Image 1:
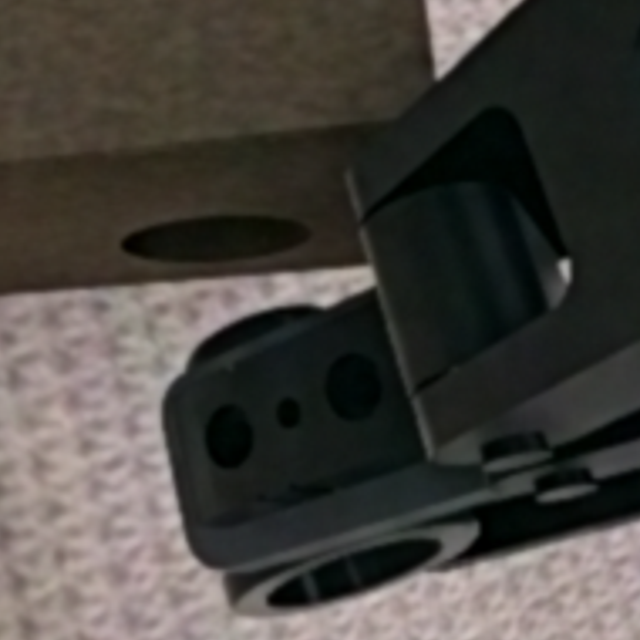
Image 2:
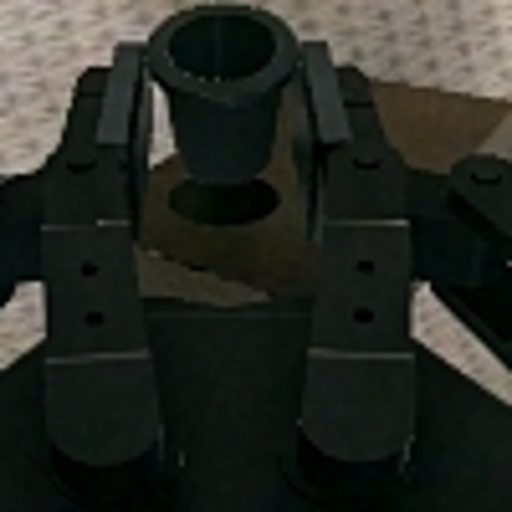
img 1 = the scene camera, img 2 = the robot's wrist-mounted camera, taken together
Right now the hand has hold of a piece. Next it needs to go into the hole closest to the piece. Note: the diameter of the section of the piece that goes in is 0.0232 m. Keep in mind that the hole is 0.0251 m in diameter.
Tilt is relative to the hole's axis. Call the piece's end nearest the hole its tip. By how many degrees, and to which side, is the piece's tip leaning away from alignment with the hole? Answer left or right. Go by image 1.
15.8 degrees, left

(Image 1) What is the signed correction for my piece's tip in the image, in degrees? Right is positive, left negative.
15.8°

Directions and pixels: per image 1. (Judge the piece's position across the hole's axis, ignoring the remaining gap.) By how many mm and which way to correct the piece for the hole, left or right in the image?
4 mm left

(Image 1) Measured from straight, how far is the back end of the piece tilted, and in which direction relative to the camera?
12.0°, toward the camera

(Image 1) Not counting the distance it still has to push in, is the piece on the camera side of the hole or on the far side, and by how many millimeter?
On the camera side, 4 mm.

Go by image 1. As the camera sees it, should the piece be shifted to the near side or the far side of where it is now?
the far side

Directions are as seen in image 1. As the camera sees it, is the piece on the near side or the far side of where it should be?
the near side
